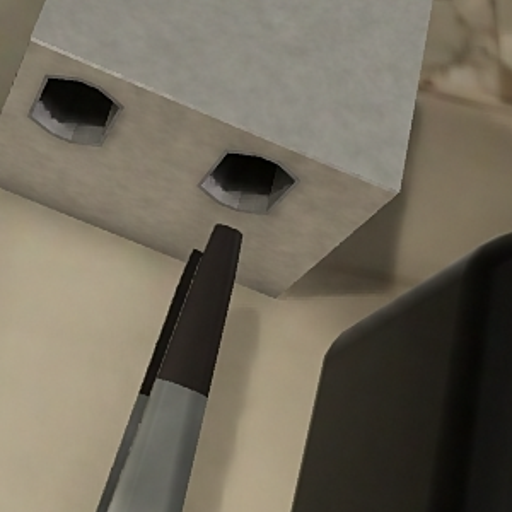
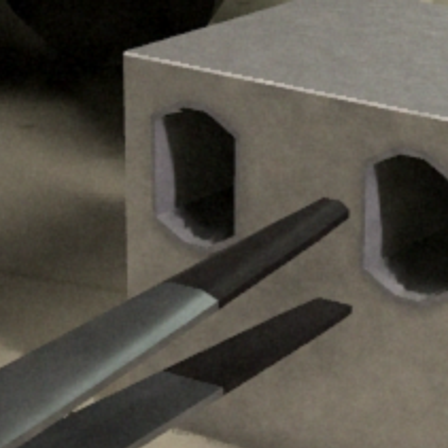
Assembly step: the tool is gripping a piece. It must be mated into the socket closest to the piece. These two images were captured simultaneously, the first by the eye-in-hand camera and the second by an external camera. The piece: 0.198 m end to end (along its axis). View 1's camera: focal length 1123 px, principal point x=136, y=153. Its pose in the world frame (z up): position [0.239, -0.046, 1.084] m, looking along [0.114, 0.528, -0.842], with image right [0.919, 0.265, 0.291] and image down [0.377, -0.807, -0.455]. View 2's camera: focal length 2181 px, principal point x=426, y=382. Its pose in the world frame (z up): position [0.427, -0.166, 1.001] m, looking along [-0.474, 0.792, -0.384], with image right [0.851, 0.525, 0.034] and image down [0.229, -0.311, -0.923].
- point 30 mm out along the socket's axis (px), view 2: x=277, y=291
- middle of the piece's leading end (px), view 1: x=216, y=242
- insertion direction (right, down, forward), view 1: [0.27, -0.81, 0.53]
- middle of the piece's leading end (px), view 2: x=333, y=257
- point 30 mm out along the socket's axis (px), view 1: x=210, y=324
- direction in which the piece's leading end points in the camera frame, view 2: [0.53, -0.37, 0.77]
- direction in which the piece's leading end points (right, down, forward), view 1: [0.29, -0.83, 0.48]
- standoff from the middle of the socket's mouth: 14 mm
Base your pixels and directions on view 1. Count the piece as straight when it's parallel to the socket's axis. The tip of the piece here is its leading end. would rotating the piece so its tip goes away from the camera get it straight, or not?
yes
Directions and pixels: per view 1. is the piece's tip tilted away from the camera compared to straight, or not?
no
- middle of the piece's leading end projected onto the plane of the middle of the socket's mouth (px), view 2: x=392, y=230
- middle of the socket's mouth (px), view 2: x=409, y=228
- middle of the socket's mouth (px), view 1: x=247, y=183
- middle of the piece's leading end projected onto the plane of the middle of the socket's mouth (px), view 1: x=233, y=180
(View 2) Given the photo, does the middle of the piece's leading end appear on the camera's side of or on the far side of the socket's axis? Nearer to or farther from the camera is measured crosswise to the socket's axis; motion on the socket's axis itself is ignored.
far side
